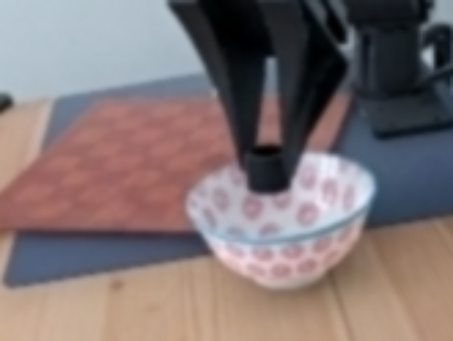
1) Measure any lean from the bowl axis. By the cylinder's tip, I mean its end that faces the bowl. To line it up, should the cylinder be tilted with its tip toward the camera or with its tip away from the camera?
Tilt it 6° with its tip away from the camera.

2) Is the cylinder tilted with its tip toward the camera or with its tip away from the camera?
It's tilted 6° with its tip toward the camera.

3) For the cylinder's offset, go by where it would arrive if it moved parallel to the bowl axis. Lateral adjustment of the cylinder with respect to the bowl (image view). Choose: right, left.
Right

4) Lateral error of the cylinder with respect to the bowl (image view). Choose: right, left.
Left

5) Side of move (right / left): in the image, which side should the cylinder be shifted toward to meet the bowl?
Right
